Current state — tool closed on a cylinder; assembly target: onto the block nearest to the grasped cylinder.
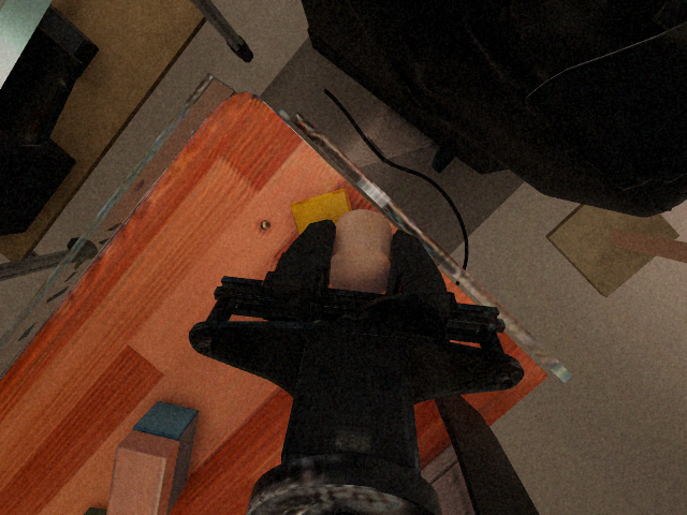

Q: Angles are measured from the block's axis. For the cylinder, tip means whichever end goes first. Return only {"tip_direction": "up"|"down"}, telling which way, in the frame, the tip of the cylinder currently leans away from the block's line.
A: {"tip_direction": "up"}

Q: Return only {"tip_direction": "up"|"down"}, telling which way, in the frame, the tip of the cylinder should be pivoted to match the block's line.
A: {"tip_direction": "down"}

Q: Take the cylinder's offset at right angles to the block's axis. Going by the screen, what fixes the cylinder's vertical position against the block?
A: Bring it higher

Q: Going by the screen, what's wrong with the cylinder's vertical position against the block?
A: It's low

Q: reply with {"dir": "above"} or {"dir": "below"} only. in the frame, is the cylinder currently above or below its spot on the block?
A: {"dir": "below"}

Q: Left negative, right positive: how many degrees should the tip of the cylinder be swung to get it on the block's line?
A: -2°

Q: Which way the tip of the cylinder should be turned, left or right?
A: It should be turned to the left.

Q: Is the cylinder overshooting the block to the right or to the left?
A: right
